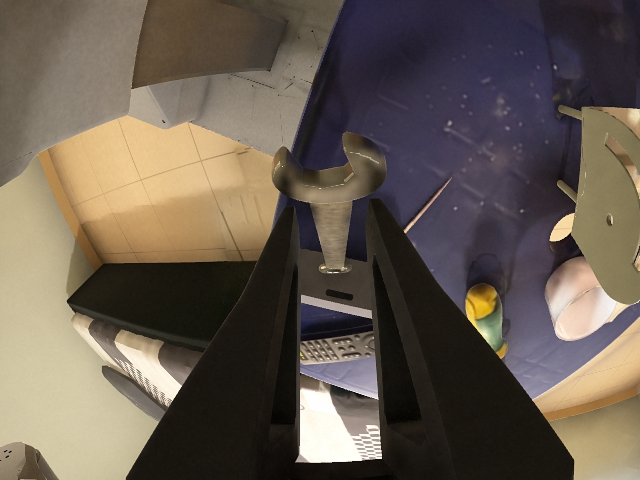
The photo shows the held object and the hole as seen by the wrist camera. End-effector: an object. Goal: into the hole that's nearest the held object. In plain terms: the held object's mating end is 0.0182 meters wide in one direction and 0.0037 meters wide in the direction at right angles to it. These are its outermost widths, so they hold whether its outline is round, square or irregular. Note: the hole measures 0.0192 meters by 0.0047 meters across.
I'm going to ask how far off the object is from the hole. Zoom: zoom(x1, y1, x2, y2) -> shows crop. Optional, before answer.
zoom(250, 170, 400, 320)
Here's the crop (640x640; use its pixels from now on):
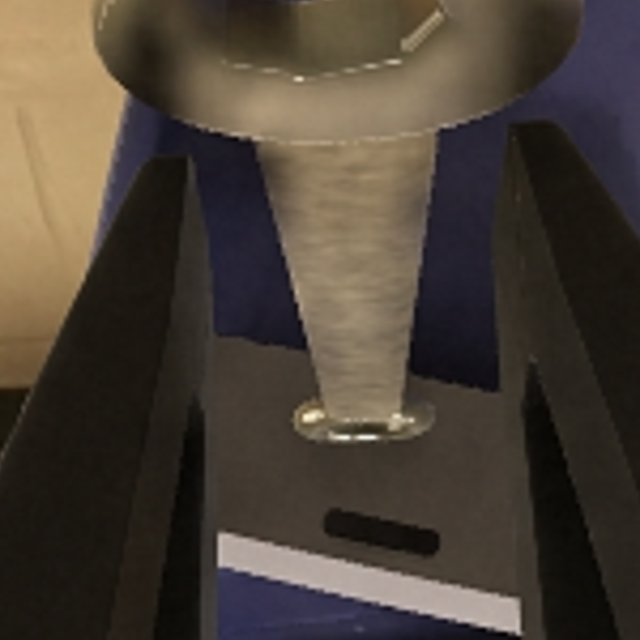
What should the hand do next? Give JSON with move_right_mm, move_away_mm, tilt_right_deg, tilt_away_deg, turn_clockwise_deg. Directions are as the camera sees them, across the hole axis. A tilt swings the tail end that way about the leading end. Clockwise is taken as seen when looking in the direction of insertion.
{"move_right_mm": 2.0, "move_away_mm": -4.8, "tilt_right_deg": 0, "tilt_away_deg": 14, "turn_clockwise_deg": 16}
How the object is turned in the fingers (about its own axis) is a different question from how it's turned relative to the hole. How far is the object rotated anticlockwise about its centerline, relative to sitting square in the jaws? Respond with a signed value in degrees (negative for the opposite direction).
0
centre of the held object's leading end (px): x=364, y=430
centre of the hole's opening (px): x=381, y=532
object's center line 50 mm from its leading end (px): x=359, y=344
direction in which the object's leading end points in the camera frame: [0.06, 0.27, 0.96]
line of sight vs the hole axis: 18 degrees
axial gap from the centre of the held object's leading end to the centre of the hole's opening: 30 mm
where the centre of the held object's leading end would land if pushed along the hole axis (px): x=367, y=504
